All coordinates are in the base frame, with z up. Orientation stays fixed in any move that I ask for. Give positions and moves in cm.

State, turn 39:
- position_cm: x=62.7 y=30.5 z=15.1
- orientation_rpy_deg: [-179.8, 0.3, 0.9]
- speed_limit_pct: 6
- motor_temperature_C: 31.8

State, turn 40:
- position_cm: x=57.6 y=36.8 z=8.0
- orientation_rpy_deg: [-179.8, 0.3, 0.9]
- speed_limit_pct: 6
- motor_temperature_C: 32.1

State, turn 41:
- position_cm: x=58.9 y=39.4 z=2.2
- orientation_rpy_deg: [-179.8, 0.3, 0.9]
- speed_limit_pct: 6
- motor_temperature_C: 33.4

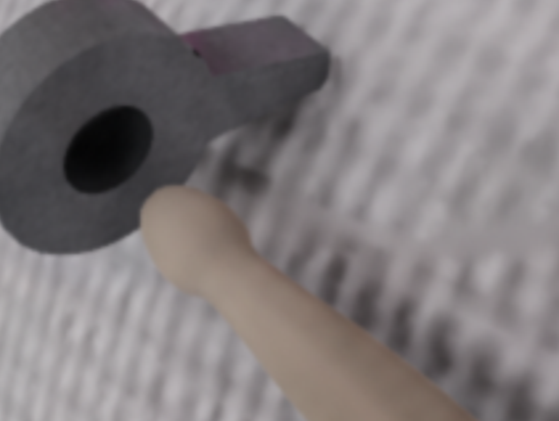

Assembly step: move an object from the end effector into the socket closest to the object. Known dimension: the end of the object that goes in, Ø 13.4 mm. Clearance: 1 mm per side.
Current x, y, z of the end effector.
x=58.9 y=39.4 z=2.2
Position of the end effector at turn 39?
x=62.7 y=30.5 z=15.1
